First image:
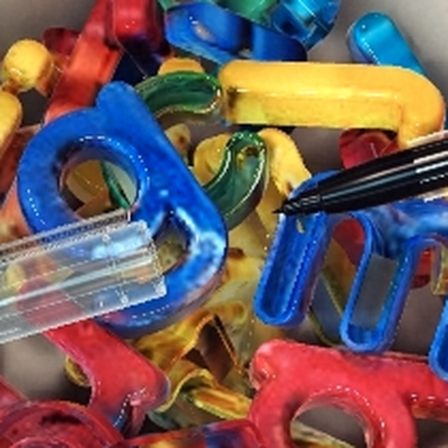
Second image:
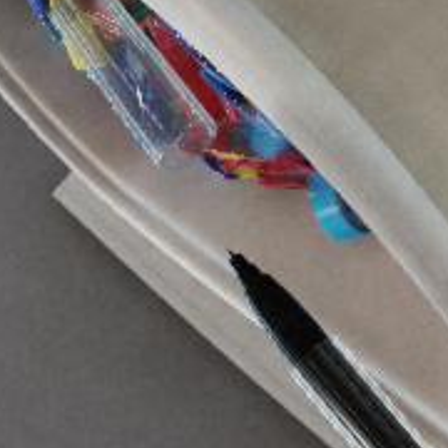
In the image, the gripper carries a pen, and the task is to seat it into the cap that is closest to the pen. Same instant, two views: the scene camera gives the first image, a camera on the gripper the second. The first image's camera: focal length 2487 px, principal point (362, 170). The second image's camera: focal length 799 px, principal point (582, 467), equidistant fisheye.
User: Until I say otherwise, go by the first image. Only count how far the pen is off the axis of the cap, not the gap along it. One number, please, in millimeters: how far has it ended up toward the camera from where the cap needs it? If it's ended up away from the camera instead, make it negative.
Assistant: +4 mm
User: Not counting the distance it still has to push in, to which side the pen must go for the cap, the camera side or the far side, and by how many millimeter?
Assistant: To the far side, 4 mm.
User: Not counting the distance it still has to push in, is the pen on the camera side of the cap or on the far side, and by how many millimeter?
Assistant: On the camera side, 4 mm.
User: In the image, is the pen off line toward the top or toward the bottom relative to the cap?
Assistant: Toward the top
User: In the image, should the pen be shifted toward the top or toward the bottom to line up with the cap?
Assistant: Toward the bottom
